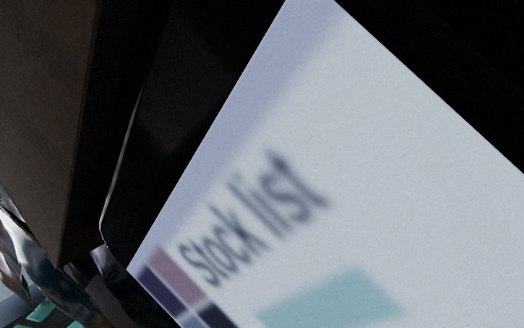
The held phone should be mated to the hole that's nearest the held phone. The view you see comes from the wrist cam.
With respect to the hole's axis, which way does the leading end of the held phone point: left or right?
left
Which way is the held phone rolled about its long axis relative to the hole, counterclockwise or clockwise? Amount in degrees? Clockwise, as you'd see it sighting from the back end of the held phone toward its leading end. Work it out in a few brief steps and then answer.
Across its leading end, its midline runs from (118, 140) to (158, 122)
Matched to the hole, that would run from (118, 139) to (158, 122)
So it's rolled about 1° counterclockwise
=> counterclockwise, 1 degree
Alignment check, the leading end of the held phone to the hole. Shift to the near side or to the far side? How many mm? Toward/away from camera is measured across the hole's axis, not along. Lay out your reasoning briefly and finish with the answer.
Leading end at (140, 130), hole at (135, 129)
Gap along the axis ≈ 2.2 mm
Pushed straight in, it lands at (132, 121)
Its miss has a component of 8.3 px to the near side
Scale that way ≈ 3.08 px/mm
Offset = 8.3 / 3.08 = 2.7 mm
=> far side, 2.7 mm
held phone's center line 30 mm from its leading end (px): (270, 262)
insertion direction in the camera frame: [-0.64, -0.76, 0.16]
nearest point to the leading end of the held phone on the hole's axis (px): (142, 138)
